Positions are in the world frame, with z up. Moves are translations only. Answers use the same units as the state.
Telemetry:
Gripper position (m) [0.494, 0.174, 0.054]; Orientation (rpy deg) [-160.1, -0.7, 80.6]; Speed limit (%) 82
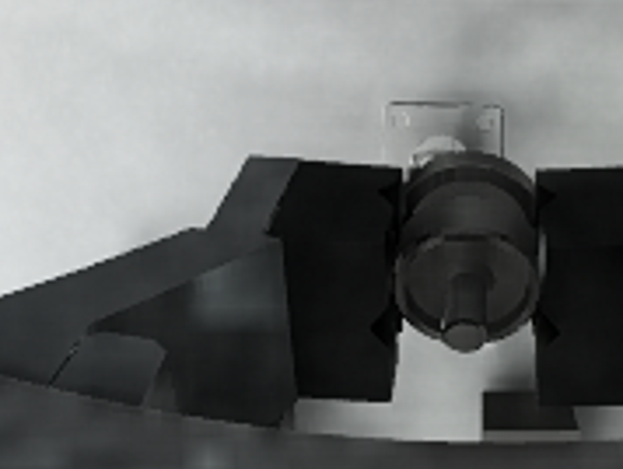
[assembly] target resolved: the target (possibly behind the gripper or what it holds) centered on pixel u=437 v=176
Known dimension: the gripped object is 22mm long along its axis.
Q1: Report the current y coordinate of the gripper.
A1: 0.174
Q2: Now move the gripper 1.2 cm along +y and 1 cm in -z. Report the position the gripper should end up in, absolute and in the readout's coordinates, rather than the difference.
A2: [0.494, 0.186, 0.044]
